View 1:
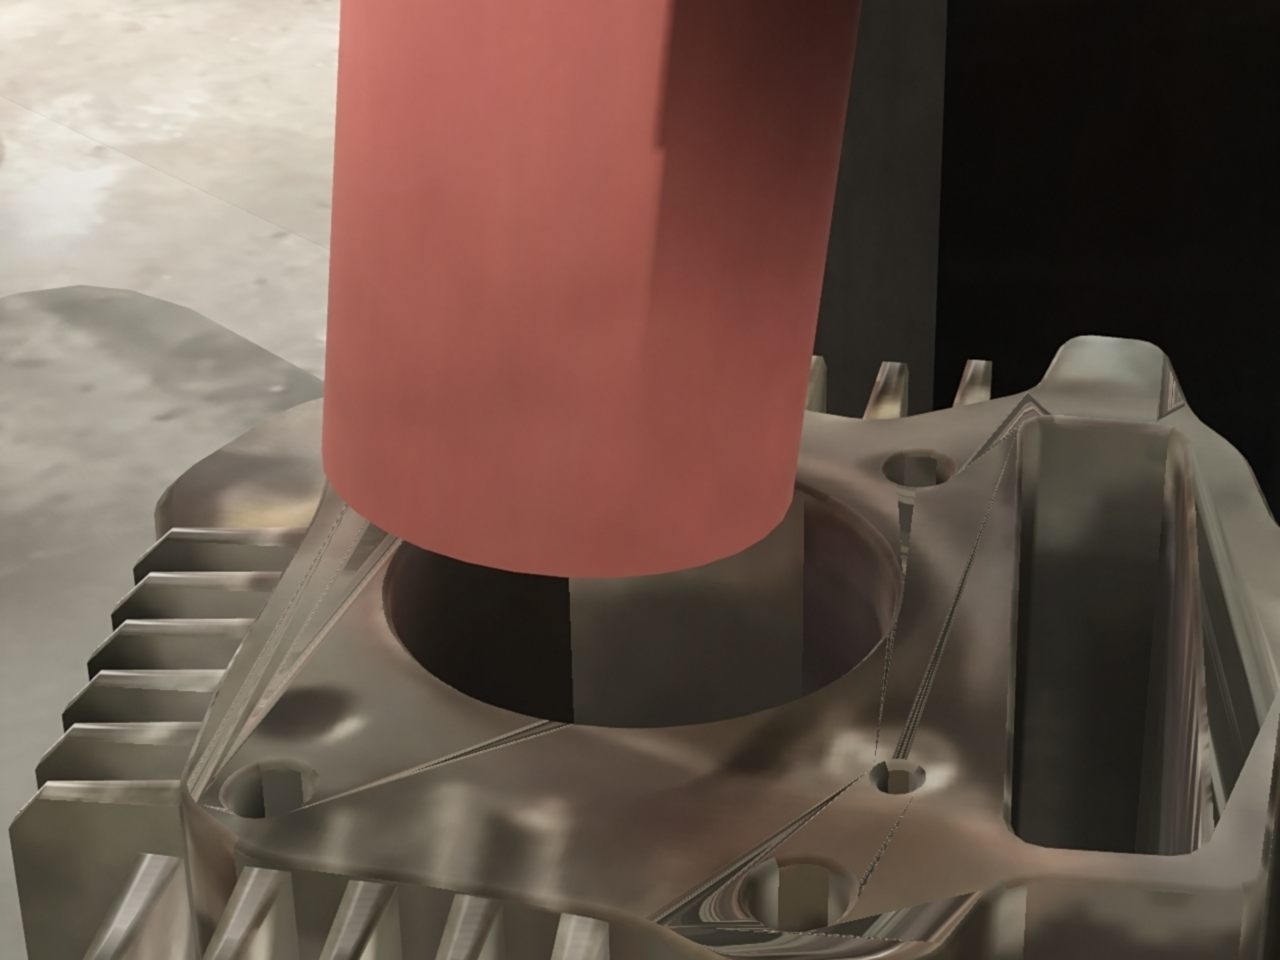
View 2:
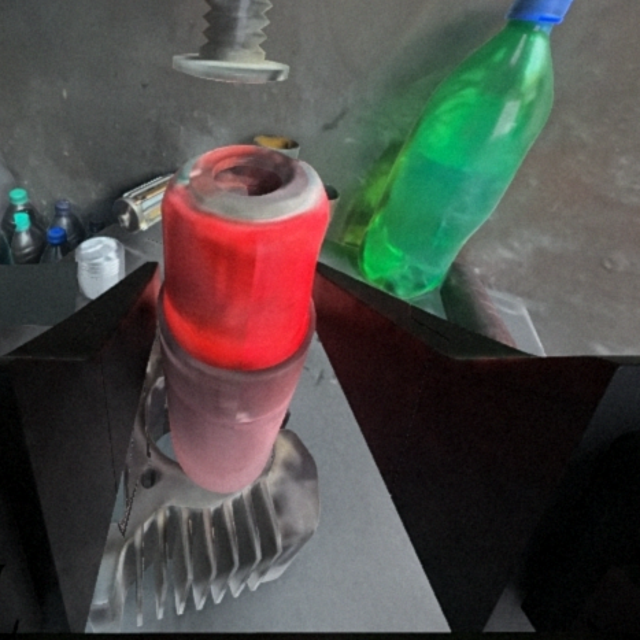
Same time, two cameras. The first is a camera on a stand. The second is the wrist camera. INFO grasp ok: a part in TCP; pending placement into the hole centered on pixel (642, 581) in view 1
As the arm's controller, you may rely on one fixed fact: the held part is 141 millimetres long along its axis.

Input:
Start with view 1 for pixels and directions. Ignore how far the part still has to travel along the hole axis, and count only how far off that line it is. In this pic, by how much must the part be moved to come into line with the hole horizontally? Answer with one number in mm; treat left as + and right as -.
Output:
-7.7 mm
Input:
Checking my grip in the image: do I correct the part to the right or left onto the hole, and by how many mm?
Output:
Right, 7.7 mm
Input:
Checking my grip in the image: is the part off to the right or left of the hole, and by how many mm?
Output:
Left, 7.7 mm
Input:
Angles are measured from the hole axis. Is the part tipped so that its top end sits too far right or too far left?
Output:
right
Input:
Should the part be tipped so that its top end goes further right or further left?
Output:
left
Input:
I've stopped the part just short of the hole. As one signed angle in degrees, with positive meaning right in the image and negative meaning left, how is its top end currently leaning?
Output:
6.4°
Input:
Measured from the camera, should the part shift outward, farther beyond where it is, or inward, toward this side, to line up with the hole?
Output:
Inward
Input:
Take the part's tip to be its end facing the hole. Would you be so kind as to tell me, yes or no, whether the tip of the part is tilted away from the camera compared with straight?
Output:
No
